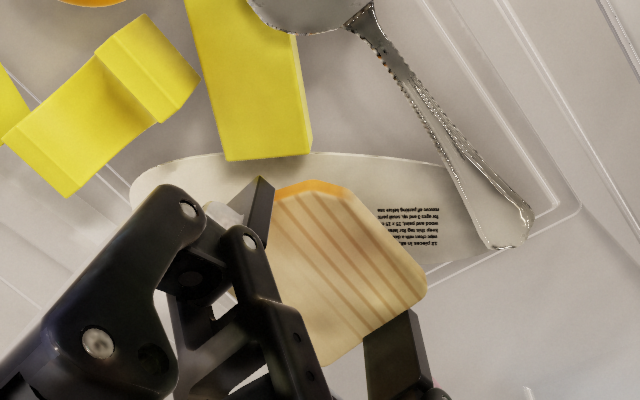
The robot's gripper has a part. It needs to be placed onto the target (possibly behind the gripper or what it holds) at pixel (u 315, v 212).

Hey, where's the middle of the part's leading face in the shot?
(316, 267)

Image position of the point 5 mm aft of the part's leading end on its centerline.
(315, 276)

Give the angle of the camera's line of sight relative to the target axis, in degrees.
34°

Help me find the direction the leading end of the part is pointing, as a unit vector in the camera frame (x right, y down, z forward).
[0.07, -0.53, 0.85]

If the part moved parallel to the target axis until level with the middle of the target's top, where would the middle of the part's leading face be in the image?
(323, 220)

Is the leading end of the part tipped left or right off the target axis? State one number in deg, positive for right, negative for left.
-1

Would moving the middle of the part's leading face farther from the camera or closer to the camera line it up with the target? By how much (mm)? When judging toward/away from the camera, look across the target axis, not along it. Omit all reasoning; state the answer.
closer, 3.2 mm
